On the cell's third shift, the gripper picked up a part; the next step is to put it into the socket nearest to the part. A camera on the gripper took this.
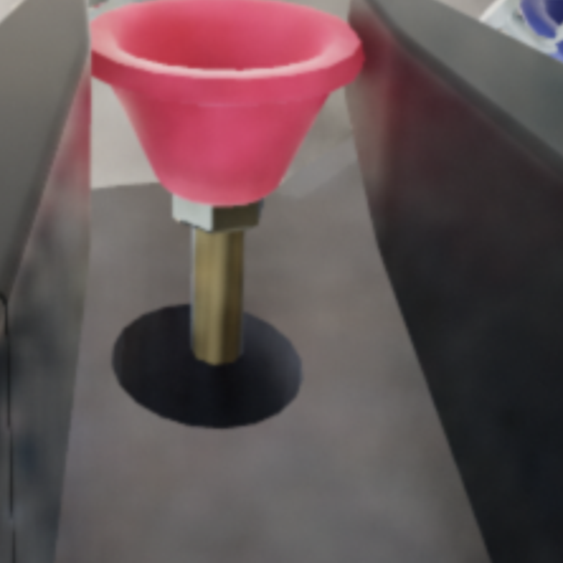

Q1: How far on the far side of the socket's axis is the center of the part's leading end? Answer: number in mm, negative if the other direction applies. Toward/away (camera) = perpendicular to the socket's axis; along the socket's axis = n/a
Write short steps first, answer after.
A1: Leading end at (216, 350), socket at (206, 361)
Gap along the axis ≈ 4.9 mm
Pushed straight in, it lands at (213, 398)
Its miss has a component of 35.5 px nearer to the camera
Scale that way ≈ 7.48 px/mm
Offset = 35.5 / 7.48 = 4.7 mm
=> -4.7

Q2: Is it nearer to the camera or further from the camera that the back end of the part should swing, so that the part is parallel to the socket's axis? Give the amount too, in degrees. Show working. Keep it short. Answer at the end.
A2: If it were straight, the part would be seen about 53° from end-on
It's seen about 60° from end-on
Its back end leans 60 - 53 = 7° further from the camera, so its leading end points nearer to the camera
=> 7 deg nearer

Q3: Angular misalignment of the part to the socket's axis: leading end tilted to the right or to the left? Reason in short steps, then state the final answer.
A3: Leading end at (216, 350)
20 mm back along its center line: (219, 129)
If it were straight, that would be at (229, 142)
The difference has a component of 11.4 px to the left
At about 12.39 px/mm, that's 11.4 / 12.39 = 0.9 mm
Its back end leans asin(0.9 / 20) = 3° that way, so its leading end points to the right
=> right
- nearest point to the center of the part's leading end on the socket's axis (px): (209, 315)
